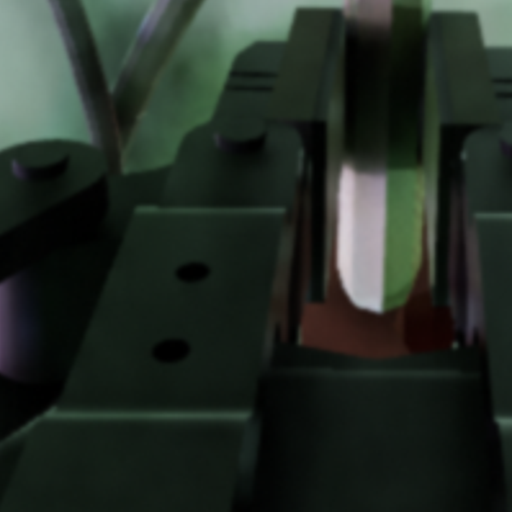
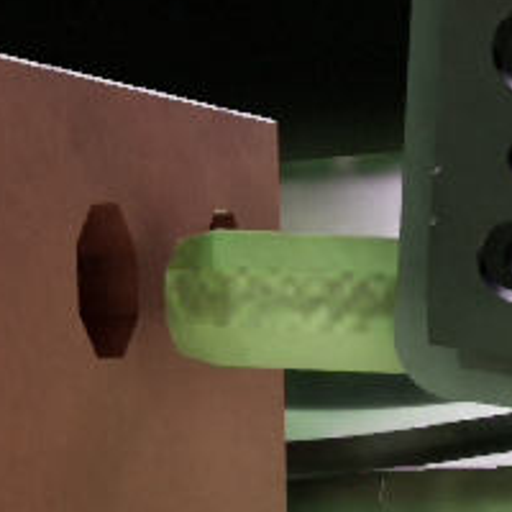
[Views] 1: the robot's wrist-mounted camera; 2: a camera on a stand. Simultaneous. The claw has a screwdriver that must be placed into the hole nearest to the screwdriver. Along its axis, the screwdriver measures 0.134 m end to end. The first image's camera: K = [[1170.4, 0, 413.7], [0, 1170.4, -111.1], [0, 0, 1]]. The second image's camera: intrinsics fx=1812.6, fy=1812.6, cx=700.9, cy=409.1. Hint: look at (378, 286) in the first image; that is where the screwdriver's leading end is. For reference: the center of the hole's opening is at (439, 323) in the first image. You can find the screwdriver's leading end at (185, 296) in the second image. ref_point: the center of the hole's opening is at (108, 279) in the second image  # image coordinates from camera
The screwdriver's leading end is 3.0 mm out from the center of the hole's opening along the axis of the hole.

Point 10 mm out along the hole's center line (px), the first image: (440, 268)
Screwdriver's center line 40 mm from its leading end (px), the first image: (383, 43)
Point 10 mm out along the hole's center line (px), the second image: (225, 279)
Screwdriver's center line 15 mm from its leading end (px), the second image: (349, 302)
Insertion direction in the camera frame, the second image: [-1.00, 0.00, 0.08]
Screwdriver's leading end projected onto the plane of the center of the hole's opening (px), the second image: (152, 296)
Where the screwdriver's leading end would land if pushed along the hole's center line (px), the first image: (378, 302)

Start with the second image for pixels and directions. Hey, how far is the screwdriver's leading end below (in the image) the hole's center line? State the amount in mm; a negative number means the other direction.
1.5

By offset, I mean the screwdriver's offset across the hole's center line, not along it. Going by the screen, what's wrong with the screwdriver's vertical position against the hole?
It's low

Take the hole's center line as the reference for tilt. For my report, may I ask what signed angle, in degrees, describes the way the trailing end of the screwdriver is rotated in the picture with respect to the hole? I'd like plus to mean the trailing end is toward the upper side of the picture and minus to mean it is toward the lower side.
-2°

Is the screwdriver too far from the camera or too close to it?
Too far from the camera, by 9.6 mm.

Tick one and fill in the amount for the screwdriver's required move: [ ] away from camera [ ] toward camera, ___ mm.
Toward camera, 9.6 mm
